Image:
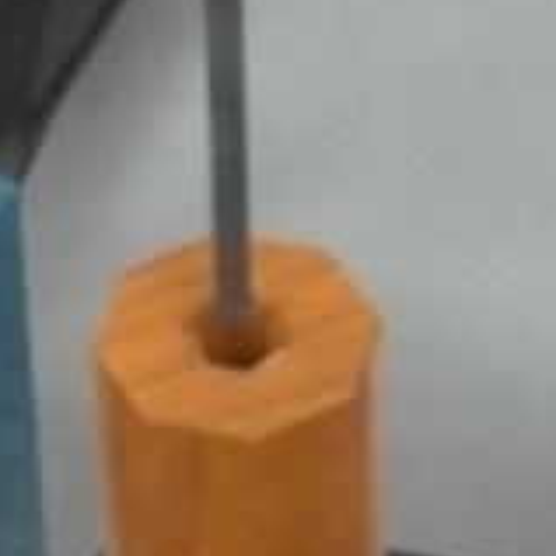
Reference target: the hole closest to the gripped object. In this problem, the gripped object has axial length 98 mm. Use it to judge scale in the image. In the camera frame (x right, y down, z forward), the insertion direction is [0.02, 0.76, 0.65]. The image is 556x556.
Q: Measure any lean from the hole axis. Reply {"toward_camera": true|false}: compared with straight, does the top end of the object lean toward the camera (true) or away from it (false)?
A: {"toward_camera": true}
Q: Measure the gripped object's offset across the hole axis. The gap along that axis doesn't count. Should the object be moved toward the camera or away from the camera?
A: away from the camera
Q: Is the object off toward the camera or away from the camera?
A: toward the camera
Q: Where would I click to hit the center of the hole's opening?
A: (236, 331)
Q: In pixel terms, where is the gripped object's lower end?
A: (233, 317)
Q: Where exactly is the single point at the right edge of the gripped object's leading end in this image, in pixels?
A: (256, 316)
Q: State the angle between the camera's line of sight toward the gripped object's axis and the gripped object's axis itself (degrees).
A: 38°
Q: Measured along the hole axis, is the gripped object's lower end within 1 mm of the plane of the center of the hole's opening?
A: no
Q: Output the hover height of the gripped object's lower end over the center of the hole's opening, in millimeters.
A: 6.9 mm
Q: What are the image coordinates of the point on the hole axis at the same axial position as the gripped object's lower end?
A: (234, 271)
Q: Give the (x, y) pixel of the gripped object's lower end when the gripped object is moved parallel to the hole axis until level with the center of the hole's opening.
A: (235, 377)
